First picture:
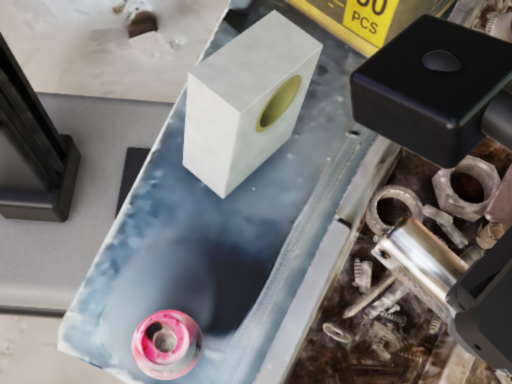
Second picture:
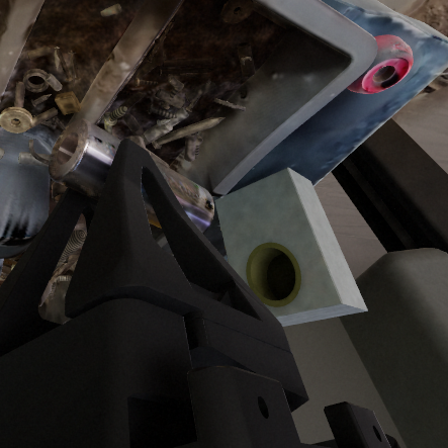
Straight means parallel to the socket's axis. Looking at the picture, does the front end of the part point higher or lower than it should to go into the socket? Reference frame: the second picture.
lower
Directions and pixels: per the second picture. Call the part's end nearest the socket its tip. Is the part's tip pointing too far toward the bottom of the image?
Yes
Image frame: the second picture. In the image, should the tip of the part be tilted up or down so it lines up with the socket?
up
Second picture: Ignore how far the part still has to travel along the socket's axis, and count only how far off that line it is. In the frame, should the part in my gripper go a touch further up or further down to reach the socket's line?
down
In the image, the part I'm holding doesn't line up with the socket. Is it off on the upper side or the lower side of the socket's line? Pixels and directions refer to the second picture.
upper
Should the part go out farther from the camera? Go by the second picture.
Yes
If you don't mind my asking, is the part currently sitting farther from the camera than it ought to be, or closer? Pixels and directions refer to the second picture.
closer
